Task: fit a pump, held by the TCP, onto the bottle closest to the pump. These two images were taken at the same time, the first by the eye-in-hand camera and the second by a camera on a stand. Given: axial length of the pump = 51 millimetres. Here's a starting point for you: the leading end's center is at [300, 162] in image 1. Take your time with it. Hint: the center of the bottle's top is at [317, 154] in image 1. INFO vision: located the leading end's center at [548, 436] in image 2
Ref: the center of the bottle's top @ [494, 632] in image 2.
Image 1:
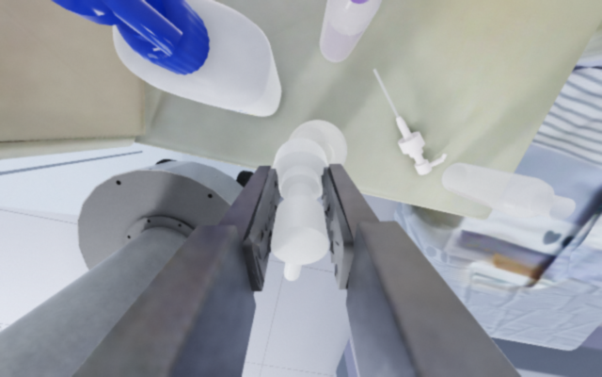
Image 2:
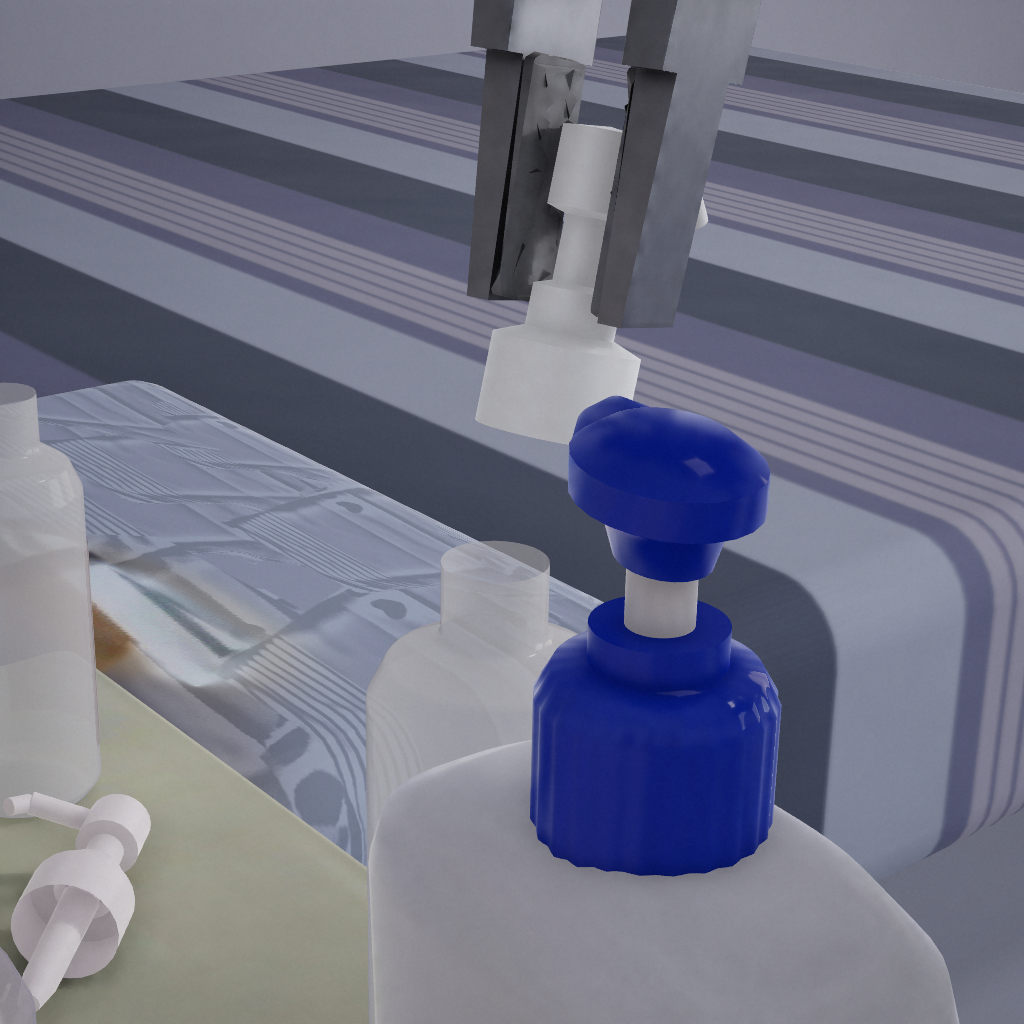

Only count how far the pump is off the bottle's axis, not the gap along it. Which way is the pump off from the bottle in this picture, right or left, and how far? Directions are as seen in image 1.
Left, 11.4 mm

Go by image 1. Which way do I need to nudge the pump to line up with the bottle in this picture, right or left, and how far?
Right, 11.4 mm

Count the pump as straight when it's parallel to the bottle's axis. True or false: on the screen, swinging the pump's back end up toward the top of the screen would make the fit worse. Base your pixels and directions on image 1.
False

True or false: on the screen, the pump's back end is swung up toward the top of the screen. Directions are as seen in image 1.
False

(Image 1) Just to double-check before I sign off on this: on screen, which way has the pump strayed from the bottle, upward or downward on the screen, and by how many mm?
Upward, 0.9 mm

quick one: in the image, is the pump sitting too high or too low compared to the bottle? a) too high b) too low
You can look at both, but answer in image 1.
a
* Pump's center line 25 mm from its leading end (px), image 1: [299, 194]
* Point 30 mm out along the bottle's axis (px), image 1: [322, 161]
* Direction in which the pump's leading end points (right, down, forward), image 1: [0.01, -0.59, 0.81]
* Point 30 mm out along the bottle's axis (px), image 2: [496, 472]
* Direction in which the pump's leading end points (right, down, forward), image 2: [-0.22, 0.97, 0.11]
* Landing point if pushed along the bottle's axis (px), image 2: [542, 651]
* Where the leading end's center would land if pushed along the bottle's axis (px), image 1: [301, 153]
